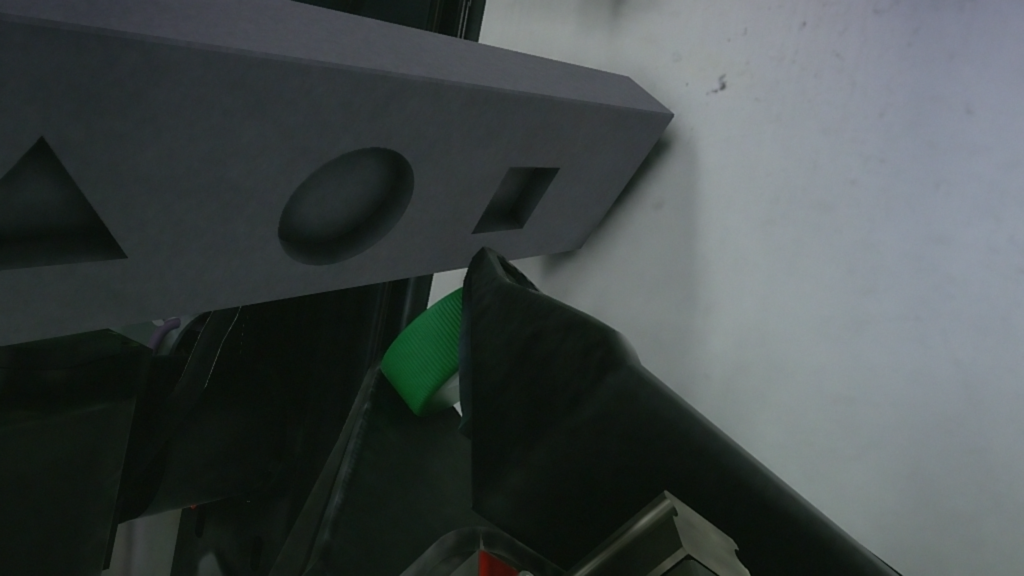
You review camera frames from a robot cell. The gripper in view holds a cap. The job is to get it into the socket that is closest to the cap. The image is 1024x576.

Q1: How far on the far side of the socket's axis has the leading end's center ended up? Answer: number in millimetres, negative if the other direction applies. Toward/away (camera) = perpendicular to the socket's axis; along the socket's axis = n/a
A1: 5
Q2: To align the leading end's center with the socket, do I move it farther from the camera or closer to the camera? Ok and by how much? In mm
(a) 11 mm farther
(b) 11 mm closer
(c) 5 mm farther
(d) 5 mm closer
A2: d
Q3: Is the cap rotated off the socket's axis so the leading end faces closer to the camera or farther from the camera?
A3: closer
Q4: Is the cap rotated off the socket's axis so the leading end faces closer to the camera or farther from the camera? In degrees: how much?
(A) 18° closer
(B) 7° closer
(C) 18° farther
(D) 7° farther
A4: B
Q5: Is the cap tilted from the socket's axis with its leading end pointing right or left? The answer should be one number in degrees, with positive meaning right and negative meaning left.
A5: 0
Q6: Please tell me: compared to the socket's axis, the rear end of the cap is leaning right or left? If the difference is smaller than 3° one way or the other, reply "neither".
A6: neither
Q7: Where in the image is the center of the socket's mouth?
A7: (350, 209)
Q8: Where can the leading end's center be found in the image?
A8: (440, 327)
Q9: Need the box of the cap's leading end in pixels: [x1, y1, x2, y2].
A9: [380, 278, 495, 374]
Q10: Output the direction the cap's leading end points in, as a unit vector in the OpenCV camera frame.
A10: [-0.63, -0.73, 0.27]
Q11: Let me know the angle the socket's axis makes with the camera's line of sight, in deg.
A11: 53
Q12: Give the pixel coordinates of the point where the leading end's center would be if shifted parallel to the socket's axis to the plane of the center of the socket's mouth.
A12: (355, 221)
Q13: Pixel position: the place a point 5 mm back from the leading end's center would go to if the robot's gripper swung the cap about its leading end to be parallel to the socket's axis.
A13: (454, 344)
